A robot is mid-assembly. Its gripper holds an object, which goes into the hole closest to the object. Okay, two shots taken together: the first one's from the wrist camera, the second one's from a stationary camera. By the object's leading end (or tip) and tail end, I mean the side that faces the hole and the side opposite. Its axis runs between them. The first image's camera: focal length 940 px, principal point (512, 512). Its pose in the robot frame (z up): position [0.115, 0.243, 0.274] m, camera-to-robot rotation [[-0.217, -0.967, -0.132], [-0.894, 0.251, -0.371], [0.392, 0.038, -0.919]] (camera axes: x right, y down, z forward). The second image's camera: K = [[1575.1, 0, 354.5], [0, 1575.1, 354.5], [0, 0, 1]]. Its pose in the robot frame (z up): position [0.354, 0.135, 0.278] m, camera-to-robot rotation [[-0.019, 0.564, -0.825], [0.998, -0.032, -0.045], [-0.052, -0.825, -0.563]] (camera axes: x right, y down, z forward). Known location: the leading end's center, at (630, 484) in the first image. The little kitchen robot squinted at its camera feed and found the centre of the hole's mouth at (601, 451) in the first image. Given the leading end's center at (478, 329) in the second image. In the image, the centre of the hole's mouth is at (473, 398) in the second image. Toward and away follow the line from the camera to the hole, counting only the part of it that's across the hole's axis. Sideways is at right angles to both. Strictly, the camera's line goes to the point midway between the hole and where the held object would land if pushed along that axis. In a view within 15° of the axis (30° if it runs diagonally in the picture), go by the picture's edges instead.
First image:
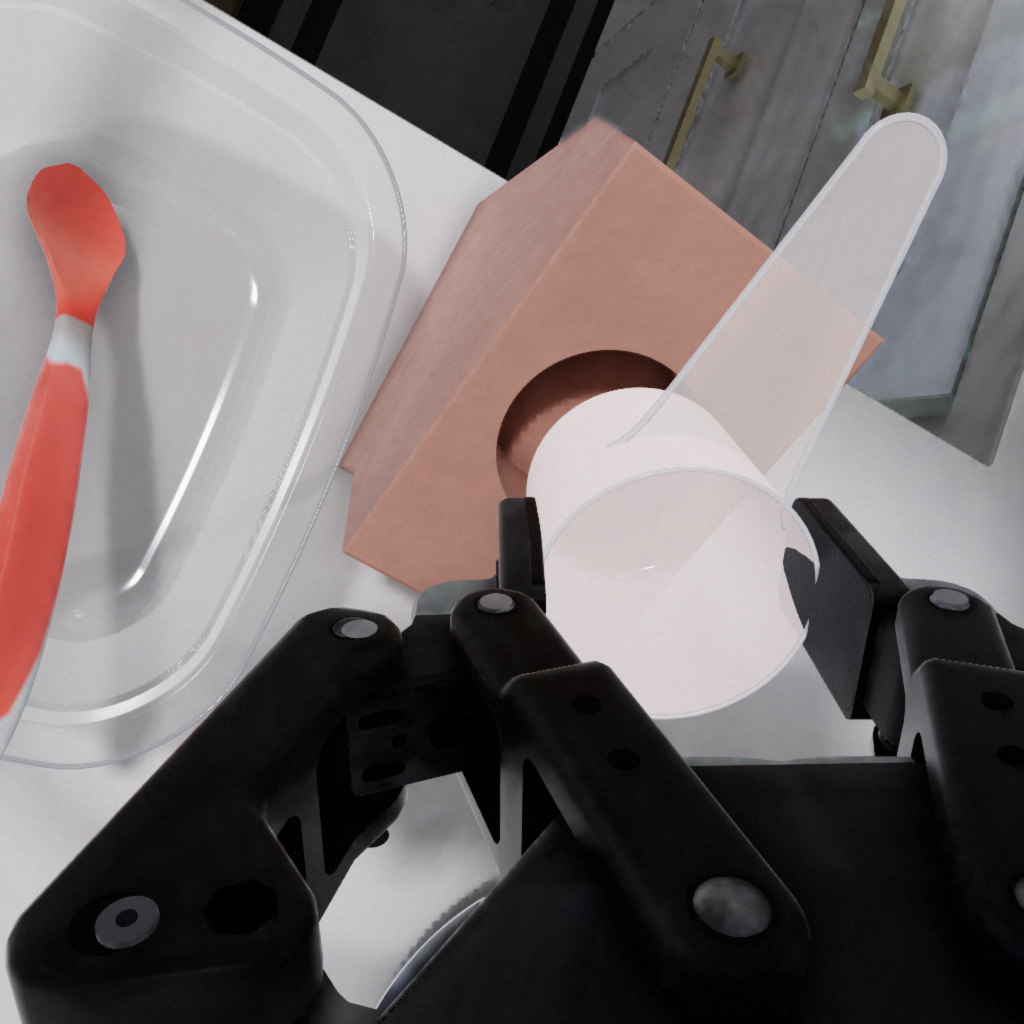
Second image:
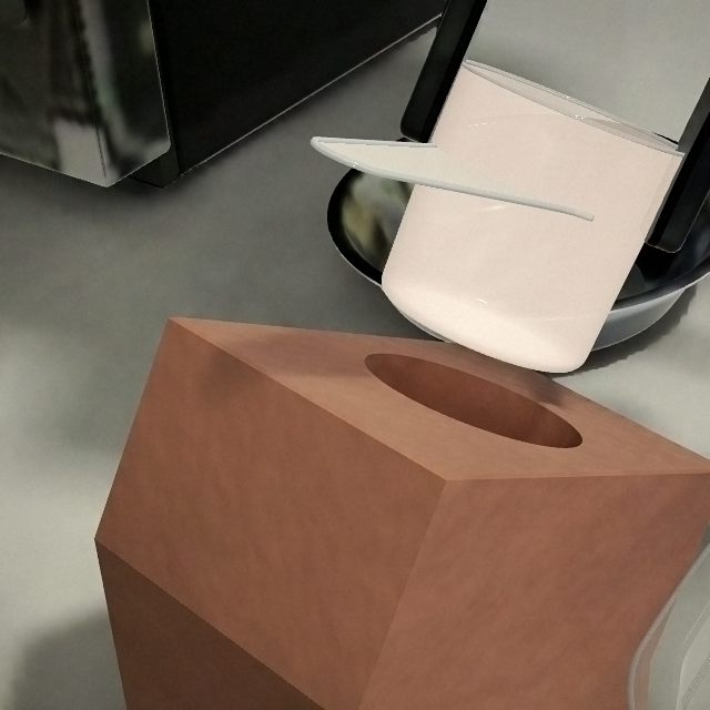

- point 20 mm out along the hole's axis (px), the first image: (617, 492)
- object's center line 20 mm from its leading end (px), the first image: (646, 526)
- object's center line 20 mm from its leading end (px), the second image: (517, 238)
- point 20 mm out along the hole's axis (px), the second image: (508, 307)
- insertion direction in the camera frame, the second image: [-0.33, 0.92, 0.21]
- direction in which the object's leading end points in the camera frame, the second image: [-0.37, 0.90, 0.25]
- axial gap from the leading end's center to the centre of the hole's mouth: 13.4 mm
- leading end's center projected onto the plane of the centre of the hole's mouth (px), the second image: (455, 390)
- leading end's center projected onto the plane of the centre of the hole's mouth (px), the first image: (618, 457)
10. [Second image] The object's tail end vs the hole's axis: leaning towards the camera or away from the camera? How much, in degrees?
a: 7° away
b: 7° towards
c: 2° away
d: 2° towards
d
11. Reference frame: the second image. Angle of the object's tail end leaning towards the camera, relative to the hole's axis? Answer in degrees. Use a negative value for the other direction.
2
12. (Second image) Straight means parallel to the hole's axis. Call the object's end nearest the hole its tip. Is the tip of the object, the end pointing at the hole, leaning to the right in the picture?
No
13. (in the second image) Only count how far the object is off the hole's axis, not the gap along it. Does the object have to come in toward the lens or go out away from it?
in
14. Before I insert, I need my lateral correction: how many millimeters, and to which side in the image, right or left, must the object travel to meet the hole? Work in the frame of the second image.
4.0 mm, right
